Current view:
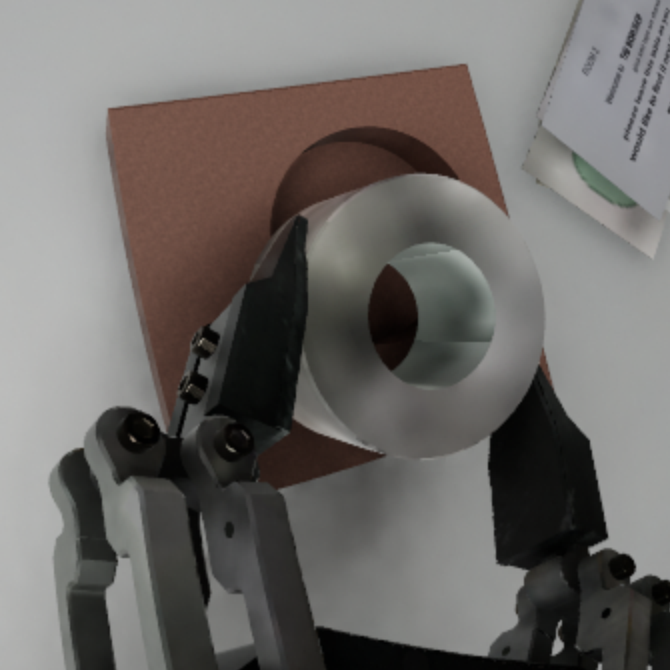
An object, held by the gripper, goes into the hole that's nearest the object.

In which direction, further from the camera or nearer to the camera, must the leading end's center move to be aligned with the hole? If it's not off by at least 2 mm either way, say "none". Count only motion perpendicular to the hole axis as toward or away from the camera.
Further

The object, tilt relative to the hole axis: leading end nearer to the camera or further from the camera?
Nearer

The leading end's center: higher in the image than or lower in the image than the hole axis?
Lower

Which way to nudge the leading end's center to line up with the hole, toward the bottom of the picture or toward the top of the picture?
Up

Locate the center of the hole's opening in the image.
(379, 233)

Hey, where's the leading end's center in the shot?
(363, 317)

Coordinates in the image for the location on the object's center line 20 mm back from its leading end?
(404, 317)

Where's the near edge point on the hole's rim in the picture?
(271, 249)

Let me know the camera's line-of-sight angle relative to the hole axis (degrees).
23 degrees

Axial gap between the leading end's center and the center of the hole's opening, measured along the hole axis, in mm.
24.2 mm

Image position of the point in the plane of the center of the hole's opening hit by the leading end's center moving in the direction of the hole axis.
(333, 318)
